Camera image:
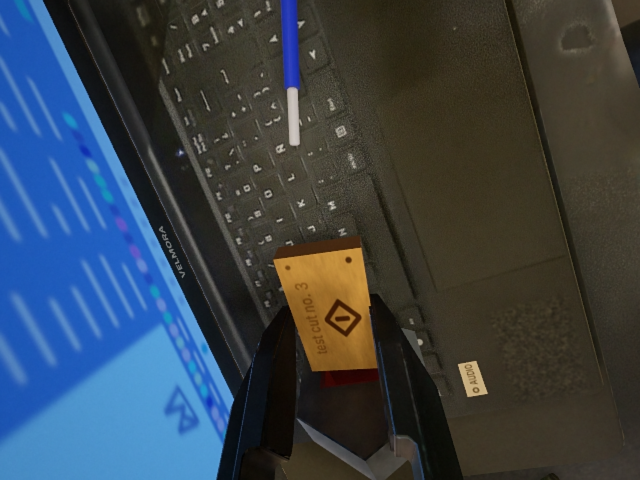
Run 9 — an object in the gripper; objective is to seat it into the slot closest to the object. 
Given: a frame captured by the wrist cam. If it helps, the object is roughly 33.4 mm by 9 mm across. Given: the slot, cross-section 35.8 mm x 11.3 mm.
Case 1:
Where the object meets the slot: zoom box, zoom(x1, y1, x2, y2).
zoom(260, 200, 470, 410)
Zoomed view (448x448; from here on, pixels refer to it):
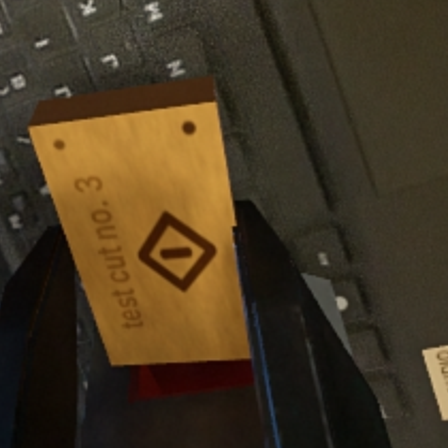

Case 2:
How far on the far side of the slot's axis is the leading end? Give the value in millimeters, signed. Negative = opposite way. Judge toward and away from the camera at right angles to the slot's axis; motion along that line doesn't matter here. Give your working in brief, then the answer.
Leading end at [183, 345], slot at [210, 364]
Gap along the axis ≈ 7.5 mm
Pushed straight in, it lands at [191, 363]
Its miss has a component of 10.0 px further from the camera
Scale that way ≈ 3.84 px/mm
Offset = 10.0 / 3.84 = 2.6 mm
Answer: +2.6

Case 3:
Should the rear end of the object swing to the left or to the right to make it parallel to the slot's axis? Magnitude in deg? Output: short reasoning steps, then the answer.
Leading end at [183, 345]
50 mm back along its center line: [141, 180]
If it were straight, that would be at [109, 190]
The difference has a component of 33.9 px to the right
At about 5.21 px/mm, that's 33.9 / 5.21 = 6.5 mm
Its rear end leans asin(6.5 / 50) = 7° that way, so its leading end points to the left
Answer: Left, 7 degrees

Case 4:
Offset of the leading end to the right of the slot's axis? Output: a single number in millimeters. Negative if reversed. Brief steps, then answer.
Leading end at [183, 345], slot at [210, 364]
Gap along the axis ≈ 7.5 mm
Pushed straight in, it lands at [191, 363]
Its miss has a component of 16.8 px to the left
Scale that way ≈ 4.2 px/mm
Offset = 16.8 / 4.2 = 4.0 mm
Answer: -4.0
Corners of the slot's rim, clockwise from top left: [140, 353], [282, 331], [291, 377], [138, 397]
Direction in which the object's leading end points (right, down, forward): [0.21, 0.85, 0.48]
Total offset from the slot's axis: 4.8 mm
